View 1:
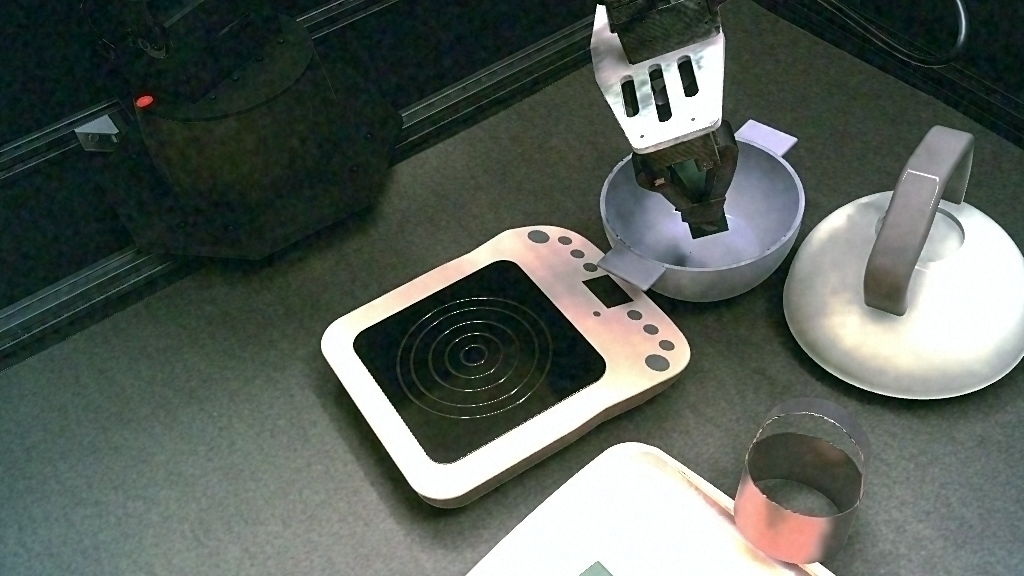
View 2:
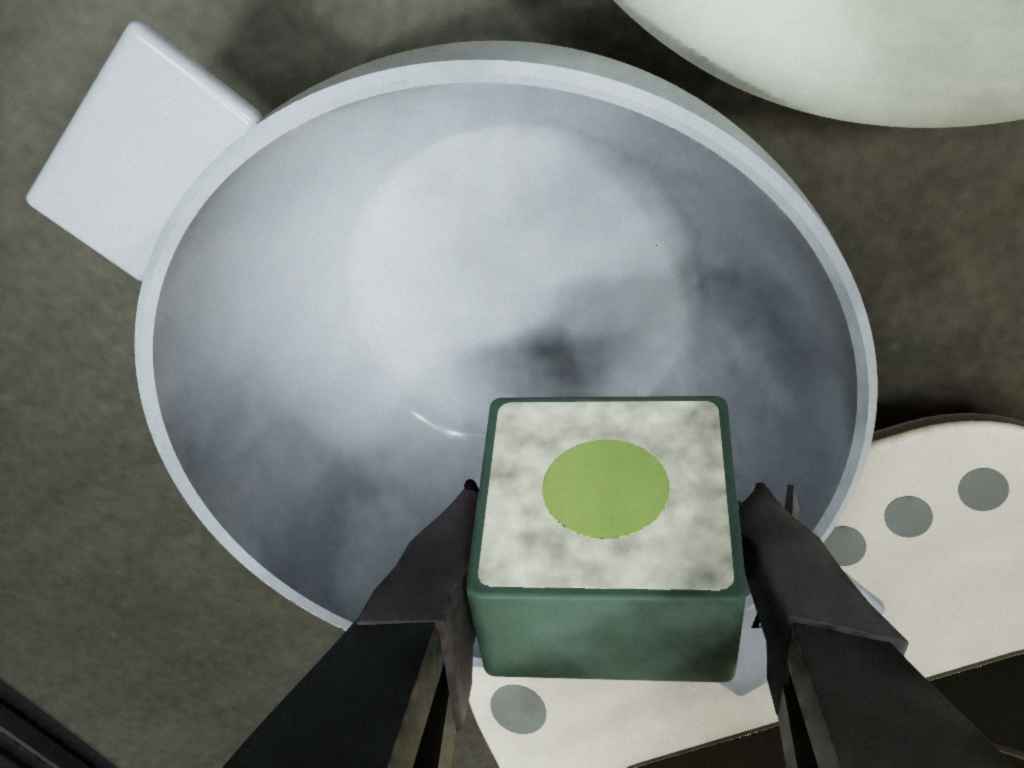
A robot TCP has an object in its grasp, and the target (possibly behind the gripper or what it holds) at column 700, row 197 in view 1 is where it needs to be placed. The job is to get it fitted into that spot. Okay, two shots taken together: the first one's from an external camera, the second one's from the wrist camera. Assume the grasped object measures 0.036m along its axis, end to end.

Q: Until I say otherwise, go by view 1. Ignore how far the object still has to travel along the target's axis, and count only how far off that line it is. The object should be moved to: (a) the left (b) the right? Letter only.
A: a
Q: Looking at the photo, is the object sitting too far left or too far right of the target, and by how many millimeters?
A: Too far right, 3.0 mm
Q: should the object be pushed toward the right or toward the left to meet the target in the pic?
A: toward the left
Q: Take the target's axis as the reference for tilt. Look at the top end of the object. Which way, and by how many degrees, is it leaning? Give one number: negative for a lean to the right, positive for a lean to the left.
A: +10.7°
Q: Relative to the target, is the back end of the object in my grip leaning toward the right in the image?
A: No
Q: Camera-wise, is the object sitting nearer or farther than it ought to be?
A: nearer
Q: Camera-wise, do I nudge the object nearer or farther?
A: farther
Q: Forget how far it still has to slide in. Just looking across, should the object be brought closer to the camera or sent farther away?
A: farther away
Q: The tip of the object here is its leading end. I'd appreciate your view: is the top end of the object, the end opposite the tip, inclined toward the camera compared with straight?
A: Yes
